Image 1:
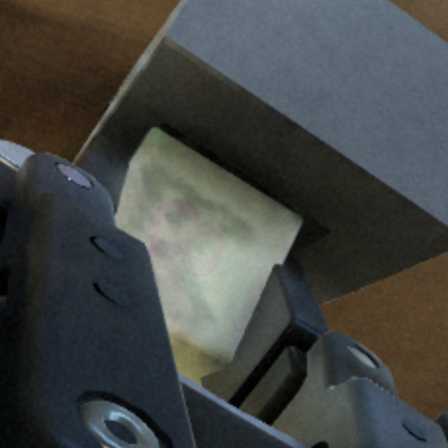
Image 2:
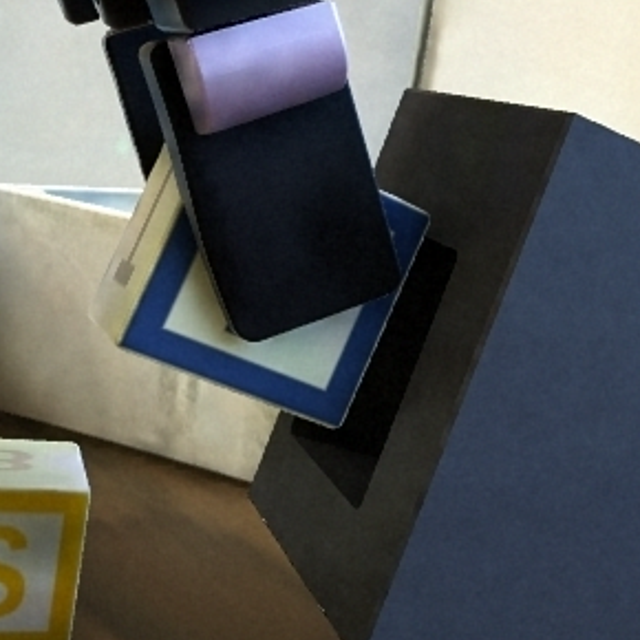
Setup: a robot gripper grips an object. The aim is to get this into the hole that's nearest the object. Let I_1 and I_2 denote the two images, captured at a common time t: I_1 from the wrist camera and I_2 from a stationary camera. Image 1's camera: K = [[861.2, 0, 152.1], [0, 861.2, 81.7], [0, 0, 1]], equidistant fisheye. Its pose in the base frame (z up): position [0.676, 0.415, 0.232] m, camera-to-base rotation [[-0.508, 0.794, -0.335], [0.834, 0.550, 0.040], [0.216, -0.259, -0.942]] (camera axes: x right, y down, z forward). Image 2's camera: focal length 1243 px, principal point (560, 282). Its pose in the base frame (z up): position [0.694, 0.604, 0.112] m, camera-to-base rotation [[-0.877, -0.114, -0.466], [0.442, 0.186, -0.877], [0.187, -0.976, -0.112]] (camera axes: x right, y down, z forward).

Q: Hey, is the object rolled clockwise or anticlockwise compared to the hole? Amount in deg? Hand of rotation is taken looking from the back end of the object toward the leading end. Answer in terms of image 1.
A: Anticlockwise, 5°
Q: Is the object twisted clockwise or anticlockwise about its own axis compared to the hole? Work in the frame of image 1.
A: Anticlockwise
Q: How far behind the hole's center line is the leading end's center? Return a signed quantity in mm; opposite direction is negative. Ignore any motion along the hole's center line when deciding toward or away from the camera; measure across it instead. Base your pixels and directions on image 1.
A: -4.9
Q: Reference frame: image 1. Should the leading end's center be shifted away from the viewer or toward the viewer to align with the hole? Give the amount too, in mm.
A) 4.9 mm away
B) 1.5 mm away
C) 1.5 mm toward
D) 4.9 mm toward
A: A
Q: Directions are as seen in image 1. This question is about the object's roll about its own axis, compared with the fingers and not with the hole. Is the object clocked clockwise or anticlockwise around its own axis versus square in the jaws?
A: Anticlockwise
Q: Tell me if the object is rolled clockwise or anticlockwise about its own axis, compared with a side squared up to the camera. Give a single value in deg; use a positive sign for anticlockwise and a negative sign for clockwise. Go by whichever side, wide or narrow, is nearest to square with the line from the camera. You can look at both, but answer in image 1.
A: -6
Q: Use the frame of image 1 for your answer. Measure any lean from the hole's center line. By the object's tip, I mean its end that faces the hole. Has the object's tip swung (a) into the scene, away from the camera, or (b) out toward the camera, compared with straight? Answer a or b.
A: a
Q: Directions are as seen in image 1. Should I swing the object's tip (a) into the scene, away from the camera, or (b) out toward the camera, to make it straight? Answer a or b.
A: b
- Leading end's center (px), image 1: (200, 206)
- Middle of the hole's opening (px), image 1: (210, 208)
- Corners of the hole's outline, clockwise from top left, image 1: (162, 120), (333, 231), (247, 277), (105, 186)
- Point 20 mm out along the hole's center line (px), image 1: (161, 297)
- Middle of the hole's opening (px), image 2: (366, 350)
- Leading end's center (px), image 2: (353, 309)
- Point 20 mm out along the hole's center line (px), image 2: (229, 306)
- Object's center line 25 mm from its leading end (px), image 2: (184, 236)
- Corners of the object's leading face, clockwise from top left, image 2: (363, 204), (436, 215), (341, 433), (281, 391)
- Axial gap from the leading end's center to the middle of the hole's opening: 3.0 mm
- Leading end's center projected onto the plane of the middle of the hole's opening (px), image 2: (372, 315)
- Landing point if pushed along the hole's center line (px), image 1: (207, 193)
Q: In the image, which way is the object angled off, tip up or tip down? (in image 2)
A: Tip down
